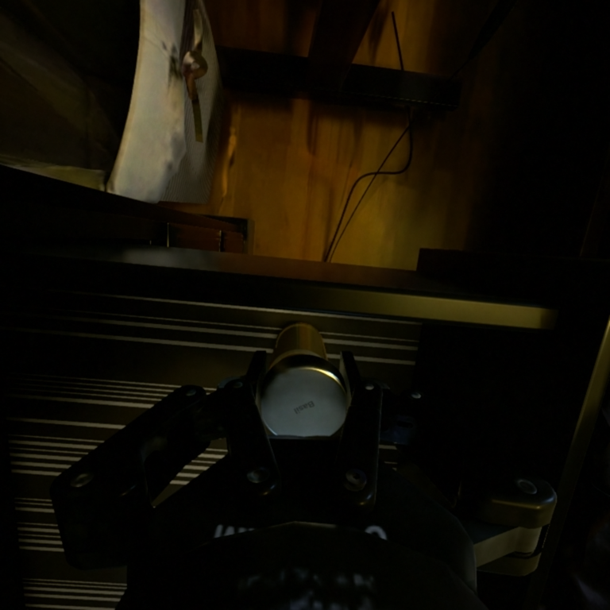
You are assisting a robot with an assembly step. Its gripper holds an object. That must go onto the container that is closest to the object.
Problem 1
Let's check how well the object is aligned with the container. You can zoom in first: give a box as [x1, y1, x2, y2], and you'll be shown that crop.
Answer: [200, 260, 420, 480]
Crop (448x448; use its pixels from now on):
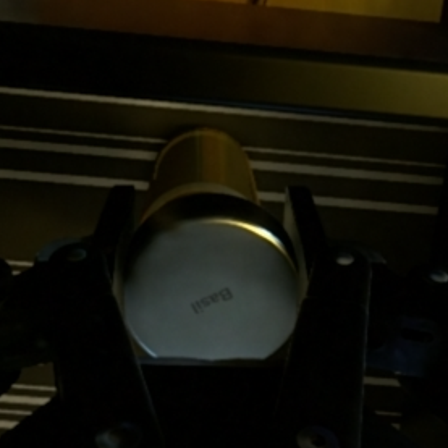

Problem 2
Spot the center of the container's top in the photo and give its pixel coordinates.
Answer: (201, 247)

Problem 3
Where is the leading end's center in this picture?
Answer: (210, 269)

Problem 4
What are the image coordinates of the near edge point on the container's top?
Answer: (200, 186)

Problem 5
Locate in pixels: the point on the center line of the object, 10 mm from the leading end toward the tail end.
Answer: (211, 292)

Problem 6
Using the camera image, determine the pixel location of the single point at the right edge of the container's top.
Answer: (266, 246)

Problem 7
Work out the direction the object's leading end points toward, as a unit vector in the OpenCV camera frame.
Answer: [-0.02, -0.30, 0.95]

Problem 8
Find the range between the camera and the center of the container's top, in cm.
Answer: 21.4 cm

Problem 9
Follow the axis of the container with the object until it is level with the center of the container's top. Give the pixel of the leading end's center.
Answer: (209, 207)

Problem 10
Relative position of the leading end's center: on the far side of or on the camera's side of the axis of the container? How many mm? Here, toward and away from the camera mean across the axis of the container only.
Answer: camera's side, 13.7 mm

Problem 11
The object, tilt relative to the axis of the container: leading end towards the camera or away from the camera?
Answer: towards

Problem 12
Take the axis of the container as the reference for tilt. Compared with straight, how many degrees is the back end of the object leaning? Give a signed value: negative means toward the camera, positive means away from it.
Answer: +5.7°
